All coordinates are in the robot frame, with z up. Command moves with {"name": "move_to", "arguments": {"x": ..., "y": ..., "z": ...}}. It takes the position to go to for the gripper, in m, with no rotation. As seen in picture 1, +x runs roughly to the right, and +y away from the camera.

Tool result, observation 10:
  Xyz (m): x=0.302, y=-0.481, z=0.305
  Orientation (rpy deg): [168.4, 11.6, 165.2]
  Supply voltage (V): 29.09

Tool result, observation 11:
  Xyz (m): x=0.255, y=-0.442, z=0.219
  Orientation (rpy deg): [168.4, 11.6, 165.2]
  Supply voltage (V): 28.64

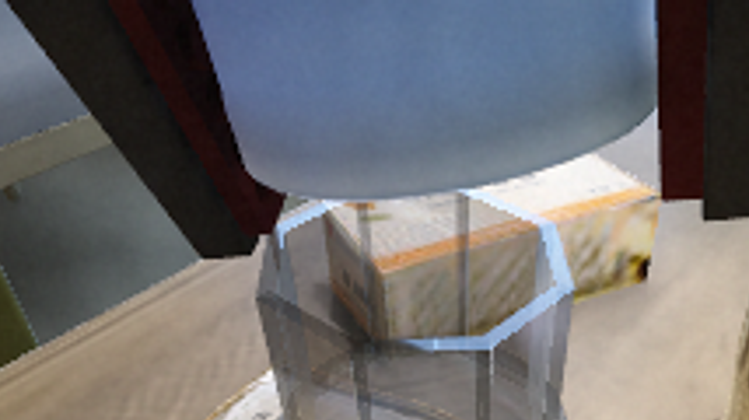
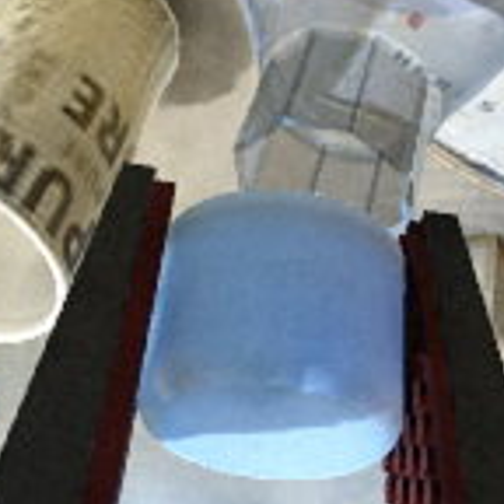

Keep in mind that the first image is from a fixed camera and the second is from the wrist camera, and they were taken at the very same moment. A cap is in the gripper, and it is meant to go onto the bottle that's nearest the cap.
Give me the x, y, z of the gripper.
x=0.255, y=-0.442, z=0.219

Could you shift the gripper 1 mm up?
{"name": "move_to", "arguments": {"x": 0.255, "y": -0.442, "z": 0.220}}

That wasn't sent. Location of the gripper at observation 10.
x=0.302, y=-0.481, z=0.305
